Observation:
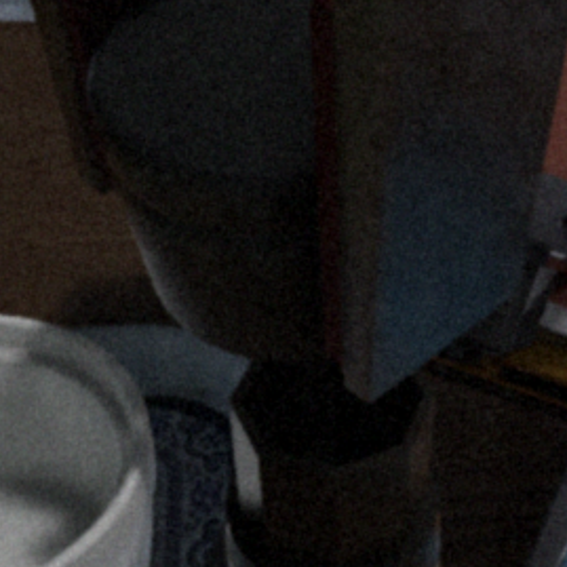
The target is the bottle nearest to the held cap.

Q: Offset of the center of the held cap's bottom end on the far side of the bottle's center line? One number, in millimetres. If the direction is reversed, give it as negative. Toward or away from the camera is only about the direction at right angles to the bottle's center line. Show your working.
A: Lower end at (302, 243), bottle at (334, 396)
Gap along the axis ≈ 31.3 mm
Pushed straight on, it lands at (309, 416)
Its miss has a component of 18.6 px towards the camera
Scale that way ≈ 6.08 px/mm
Offset = 18.6 / 6.08 = 3.1 mm
Final answer: -3.1

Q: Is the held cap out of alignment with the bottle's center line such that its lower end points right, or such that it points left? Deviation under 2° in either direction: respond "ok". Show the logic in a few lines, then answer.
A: Lower end at (302, 243)
20 mm back along its center line: (272, 113)
If it were straight, that would be at (297, 98)
The difference has a component of 24.5 px left
At about 10.89 px/mm, that's 24.5 / 10.89 = 2.2 mm
Its rear end leans asin(2.2 / 20) = 6° that way, so its lower end points right
Final answer: Right

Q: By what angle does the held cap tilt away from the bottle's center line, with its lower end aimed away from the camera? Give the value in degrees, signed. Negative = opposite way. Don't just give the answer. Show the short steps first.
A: If it were straight, the held cap would be seen about 45° from end-on
It's seen about 40° from end-on
Its rear end leans 45 - 40 = 5° towards the camera, so its lower end points away from the camera
Final answer: 5

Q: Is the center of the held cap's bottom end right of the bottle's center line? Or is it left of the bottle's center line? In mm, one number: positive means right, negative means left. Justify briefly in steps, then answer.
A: Lower end at (302, 243), bottle at (334, 396)
Gap along the axis ≈ 31.3 mm
Pushed straight on, it lands at (309, 416)
Its miss has a component of 25.2 px left
Scale that way ≈ 8.11 px/mm
Offset = 25.2 / 8.11 = 3.1 mm
Final answer: -3.1
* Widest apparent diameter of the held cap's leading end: 298 px
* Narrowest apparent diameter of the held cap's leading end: 218 px
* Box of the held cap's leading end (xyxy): [151, 140, 447, 361]
